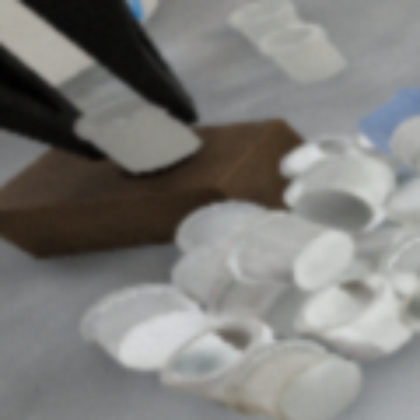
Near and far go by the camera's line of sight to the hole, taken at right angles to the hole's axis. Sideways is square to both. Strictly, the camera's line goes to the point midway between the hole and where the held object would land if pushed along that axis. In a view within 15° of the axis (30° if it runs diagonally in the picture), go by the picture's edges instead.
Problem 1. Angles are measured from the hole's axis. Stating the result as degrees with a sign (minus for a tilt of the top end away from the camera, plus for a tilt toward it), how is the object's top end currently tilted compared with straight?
-7.0°

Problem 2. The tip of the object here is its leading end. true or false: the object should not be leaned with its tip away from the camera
false

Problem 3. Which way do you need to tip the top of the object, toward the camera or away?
toward

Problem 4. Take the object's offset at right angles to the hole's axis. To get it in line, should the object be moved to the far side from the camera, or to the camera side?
To the far side from the camera, 4.3 mm.
